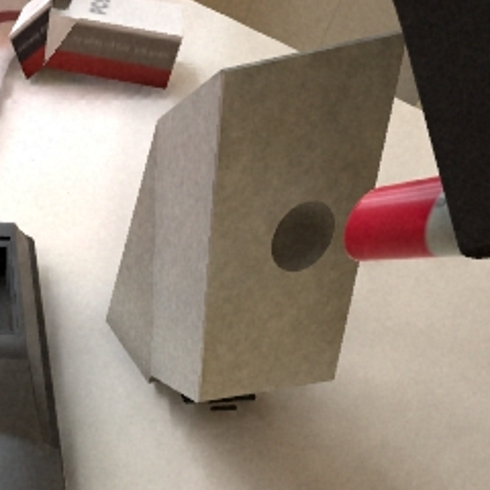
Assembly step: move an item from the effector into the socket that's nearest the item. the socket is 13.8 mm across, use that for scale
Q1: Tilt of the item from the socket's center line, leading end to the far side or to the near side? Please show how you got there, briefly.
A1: If it were straight, the item would be seen about 35° from end-on
It's seen about 47° from end-on
Its tail end leans 47 - 35 = 12° to the far side, so its leading end points to the near side
Answer: near side
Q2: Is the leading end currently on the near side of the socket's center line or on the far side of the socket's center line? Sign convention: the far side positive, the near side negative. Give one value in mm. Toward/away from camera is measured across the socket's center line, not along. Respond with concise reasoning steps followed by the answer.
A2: Leading end at (363, 225), socket at (302, 237)
Gap along the axis ≈ 34.9 mm
Pushed straight in, it lands at (254, 237)
Its miss has a component of 49.5 px to the near side
Scale that way ≈ 4.44 px/mm
Offset = 49.5 / 4.44 = 11.1 mm
Answer: -11.1
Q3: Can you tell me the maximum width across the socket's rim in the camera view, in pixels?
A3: 78 px
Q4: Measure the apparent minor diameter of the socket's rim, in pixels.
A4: 54 px
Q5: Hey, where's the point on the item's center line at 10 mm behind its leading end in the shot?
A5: (425, 218)
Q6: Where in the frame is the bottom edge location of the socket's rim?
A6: (294, 271)
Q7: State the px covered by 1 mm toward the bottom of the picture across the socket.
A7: 5.3
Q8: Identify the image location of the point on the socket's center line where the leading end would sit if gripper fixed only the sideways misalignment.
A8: (430, 225)
